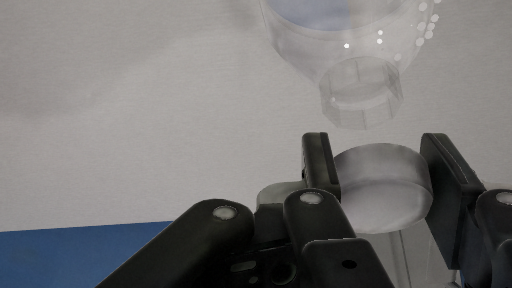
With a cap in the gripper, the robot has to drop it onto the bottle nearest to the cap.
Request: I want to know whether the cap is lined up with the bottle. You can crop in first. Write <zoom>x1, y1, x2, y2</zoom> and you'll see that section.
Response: <zoom>280, 20, 470, 210</zoom>
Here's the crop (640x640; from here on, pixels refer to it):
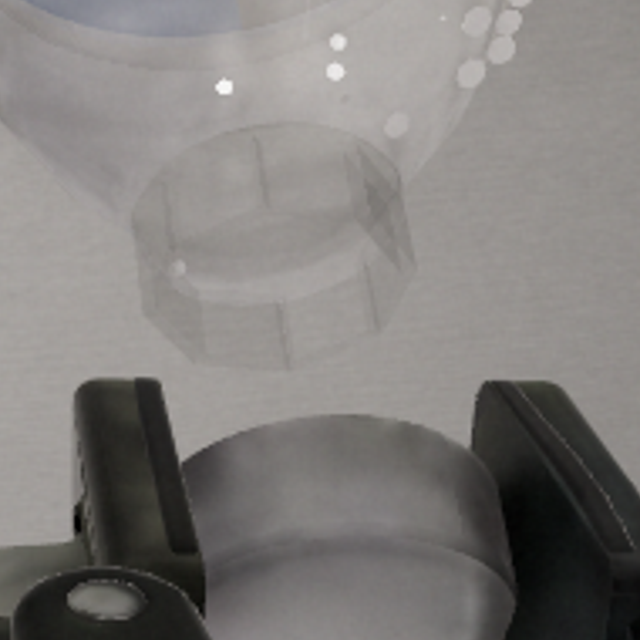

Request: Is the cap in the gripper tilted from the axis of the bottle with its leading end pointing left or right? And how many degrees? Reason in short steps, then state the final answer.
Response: Leading end at [316, 513]
10 mm back along its center line: [329, 616]
If it were straight, that would be at [332, 617]
The difference has a component of 2.8 px left
At about 12.6 px/mm, that's 2.8 / 12.6 = 0.2 mm
Its rear end leans asin(0.2 / 10) = 1° that way, so its leading end points right
Answer: right, 1 deg

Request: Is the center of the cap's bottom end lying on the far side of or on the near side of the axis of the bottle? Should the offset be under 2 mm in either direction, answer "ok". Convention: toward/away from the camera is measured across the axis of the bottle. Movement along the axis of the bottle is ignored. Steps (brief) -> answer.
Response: Leading end at [316, 513], bottle at [278, 292]
Gap along the axis ≈ 21.9 mm
Pushed straight on, it lands at [284, 310]
Its miss has a component of 18.0 px to the far side
Scale that way ≈ 6.91 px/mm
Offset = 18.0 / 6.91 = 2.6 mm
Answer: far side
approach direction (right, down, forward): [-0.02, -0.81, 0.59]
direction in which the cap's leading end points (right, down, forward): [0.01, -0.80, 0.60]
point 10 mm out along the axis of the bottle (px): [292, 382]
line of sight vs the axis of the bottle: 51 deg
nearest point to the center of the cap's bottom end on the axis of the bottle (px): [310, 497]
